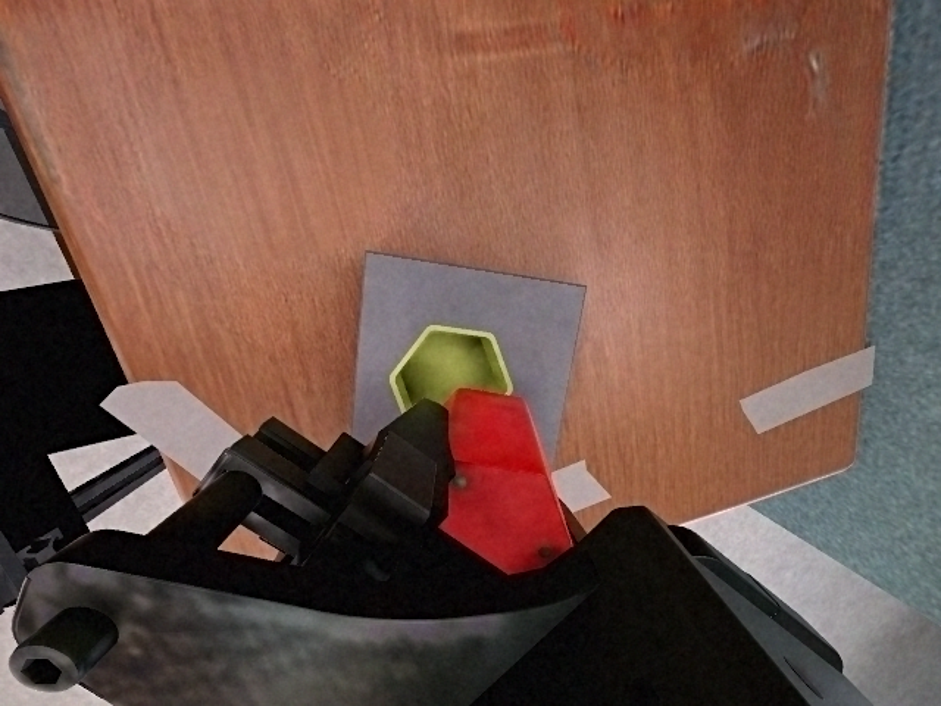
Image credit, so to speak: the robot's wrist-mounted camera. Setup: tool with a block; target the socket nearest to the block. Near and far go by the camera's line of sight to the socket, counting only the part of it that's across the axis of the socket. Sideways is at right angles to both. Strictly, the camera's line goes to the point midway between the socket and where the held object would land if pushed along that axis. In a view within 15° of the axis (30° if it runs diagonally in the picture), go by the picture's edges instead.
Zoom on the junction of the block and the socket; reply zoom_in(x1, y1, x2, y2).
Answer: zoom_in(300, 270, 610, 580)
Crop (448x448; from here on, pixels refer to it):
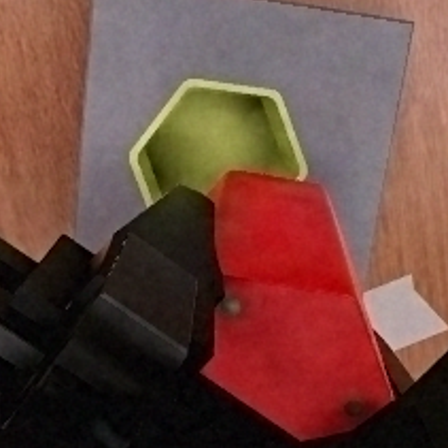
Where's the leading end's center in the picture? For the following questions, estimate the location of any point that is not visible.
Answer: (259, 249)
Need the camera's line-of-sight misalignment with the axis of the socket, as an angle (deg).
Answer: 17
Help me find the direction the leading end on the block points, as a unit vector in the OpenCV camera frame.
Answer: [0.04, -0.28, 0.96]
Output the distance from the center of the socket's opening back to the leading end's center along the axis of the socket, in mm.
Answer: 17
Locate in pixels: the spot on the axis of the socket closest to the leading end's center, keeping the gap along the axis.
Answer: (228, 185)
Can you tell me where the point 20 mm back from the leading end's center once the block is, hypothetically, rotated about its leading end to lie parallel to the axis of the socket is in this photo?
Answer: (280, 294)
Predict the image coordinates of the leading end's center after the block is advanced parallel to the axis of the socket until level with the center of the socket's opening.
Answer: (247, 221)
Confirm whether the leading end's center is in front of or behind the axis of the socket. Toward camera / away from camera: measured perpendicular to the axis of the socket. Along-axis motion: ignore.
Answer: Behind
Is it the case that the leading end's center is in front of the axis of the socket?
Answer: No
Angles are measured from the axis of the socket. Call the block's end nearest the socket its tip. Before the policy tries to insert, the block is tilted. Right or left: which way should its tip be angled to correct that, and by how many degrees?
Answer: Left, 14 degrees
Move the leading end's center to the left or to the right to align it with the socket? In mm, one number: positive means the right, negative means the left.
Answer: -1
